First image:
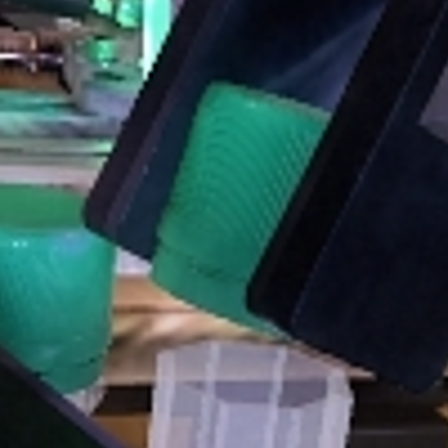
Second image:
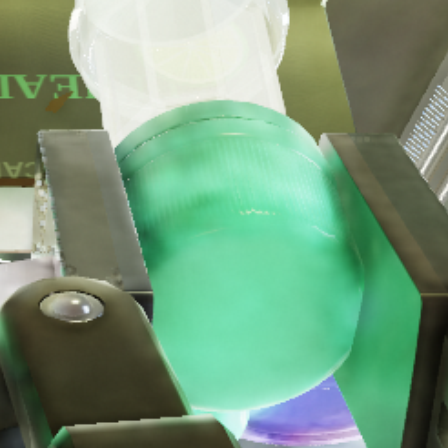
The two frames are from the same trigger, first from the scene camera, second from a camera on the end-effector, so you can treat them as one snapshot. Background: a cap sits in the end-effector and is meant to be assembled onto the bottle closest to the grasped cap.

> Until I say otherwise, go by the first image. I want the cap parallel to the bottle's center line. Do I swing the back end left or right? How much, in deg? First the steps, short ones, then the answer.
Leading end at (267, 311)
20 mm back along its center line: (326, 124)
If it were straight, that would be at (294, 120)
The difference has a component of 33.3 px right
At about 10.07 px/mm, that's 33.3 / 10.07 = 3.3 mm
Its back end leans asin(3.3 / 20) = 9° that way, so its leading end points left
=> Left, 9°

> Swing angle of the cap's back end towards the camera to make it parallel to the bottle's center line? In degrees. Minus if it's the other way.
+8
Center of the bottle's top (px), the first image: (254, 374)
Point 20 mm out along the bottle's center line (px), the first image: (280, 187)
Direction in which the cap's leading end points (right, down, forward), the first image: [-0.30, 0.94, 0.16]
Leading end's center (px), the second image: (209, 197)
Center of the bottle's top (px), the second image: (199, 153)
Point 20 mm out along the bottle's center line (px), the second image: (224, 296)
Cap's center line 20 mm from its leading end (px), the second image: (239, 318)
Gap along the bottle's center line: 6.9 mm
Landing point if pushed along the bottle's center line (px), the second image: (201, 150)
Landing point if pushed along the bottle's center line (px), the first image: (258, 374)

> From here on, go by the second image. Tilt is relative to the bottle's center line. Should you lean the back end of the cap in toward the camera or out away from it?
away

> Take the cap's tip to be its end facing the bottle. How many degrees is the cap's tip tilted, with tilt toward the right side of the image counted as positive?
-2°
